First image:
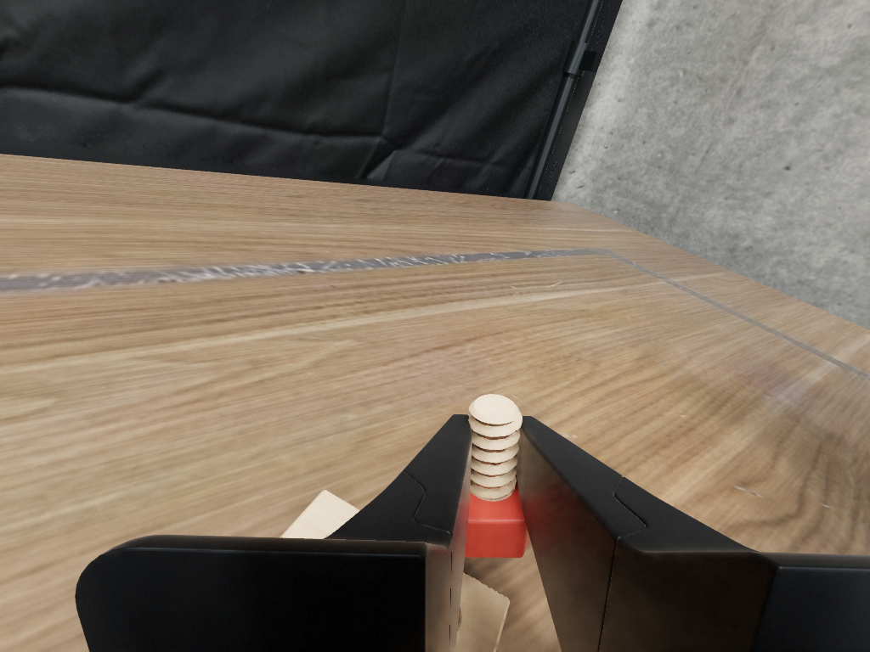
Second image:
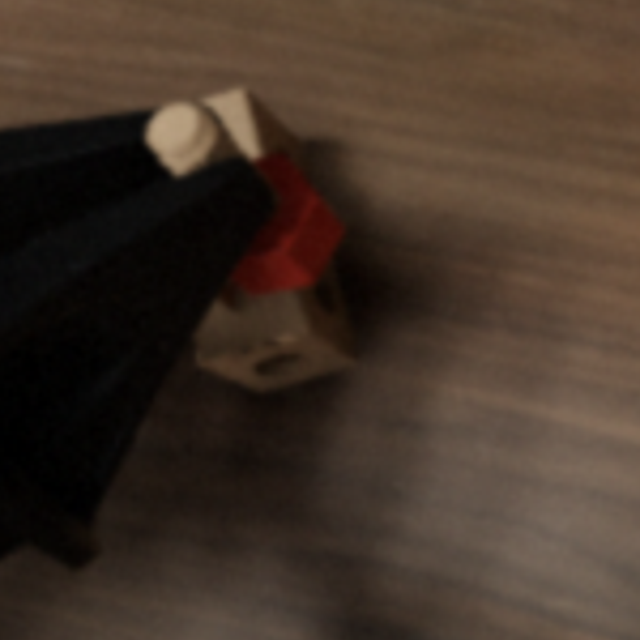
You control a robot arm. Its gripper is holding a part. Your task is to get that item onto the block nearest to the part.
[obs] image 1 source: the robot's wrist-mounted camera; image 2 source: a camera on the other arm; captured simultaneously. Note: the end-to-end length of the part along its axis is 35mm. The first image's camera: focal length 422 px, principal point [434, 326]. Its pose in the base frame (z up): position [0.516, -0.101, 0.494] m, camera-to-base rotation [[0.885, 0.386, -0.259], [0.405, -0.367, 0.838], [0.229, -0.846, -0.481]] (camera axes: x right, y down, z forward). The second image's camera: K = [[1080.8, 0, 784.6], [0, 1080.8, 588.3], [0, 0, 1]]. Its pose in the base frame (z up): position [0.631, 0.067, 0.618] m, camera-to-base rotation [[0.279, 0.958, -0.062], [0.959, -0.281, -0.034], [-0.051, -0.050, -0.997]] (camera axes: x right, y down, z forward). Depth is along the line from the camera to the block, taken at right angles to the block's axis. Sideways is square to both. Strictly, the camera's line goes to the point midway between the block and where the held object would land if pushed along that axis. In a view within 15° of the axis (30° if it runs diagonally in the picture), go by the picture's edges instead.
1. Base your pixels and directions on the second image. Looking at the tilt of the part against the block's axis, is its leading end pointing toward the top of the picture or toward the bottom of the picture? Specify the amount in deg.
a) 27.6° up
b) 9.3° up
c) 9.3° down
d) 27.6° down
c
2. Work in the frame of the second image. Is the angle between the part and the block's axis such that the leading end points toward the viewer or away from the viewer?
toward
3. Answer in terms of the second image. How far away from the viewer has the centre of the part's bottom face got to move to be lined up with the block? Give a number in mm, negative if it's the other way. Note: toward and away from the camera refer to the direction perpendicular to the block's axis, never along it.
25
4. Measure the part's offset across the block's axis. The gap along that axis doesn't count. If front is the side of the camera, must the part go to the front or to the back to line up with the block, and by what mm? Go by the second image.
To the back, 25 mm.
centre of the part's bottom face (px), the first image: [487, 518]
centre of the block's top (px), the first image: [388, 580]
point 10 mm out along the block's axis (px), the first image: [395, 557]
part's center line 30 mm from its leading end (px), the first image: [494, 423]
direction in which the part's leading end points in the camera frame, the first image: [0.00, 0.92, 0.40]
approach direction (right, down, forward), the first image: [-0.23, 0.85, 0.48]
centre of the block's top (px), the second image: [220, 225]
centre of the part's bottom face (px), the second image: [284, 243]
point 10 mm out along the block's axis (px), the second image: [194, 207]
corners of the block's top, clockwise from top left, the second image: [133, 119], [243, 84], [310, 333], [197, 367]
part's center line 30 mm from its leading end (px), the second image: [194, 146]
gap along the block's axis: 15 mm
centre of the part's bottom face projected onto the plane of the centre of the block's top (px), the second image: [319, 268]
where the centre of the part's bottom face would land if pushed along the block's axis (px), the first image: [472, 552]
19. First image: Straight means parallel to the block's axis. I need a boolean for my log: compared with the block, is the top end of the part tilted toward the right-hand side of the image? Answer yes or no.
no
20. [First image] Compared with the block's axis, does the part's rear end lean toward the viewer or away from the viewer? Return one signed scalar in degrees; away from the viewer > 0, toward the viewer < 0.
1.4
